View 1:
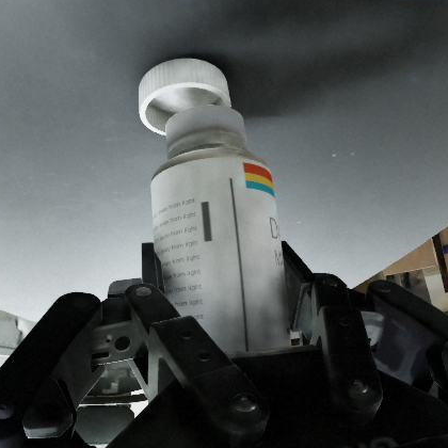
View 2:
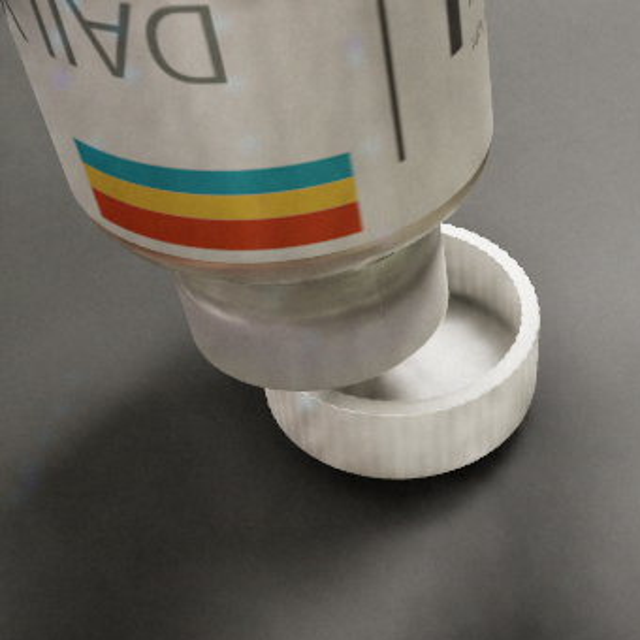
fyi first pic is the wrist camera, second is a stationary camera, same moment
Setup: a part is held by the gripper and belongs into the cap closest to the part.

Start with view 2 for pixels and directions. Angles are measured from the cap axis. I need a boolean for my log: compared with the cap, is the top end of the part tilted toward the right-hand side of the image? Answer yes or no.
no

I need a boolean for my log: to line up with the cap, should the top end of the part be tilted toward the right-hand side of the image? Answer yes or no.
yes

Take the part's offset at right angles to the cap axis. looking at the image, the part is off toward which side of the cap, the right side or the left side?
the left side

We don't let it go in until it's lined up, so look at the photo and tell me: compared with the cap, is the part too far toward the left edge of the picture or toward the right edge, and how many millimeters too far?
Toward the left edge, 10.4 mm

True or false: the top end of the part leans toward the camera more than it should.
False

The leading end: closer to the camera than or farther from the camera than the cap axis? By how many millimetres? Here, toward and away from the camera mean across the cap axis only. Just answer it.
Closer, 0.7 mm

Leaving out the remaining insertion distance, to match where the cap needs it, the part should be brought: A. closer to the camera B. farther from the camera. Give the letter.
B

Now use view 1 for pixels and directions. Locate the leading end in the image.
[204, 126]

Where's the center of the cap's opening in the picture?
[185, 112]

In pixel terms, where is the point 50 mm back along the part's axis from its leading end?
[216, 236]

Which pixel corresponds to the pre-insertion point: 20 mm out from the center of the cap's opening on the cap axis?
[189, 152]

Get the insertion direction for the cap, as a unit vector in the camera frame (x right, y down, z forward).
[-0.03, -0.91, 0.41]

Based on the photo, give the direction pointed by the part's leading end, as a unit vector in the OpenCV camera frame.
[-0.04, -0.94, 0.33]

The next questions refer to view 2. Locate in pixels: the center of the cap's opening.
[398, 308]

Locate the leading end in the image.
[320, 301]

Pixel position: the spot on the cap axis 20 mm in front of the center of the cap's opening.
[391, 195]

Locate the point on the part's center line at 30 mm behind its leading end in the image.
[278, 107]

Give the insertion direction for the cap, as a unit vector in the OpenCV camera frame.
[-0.08, 0.64, 0.77]

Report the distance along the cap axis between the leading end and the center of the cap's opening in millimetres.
3.2 mm

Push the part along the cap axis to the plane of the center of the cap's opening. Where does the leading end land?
[322, 318]

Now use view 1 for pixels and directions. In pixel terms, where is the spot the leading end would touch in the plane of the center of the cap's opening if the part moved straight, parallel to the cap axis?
[203, 120]

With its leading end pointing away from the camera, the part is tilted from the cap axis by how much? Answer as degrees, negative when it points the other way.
-5
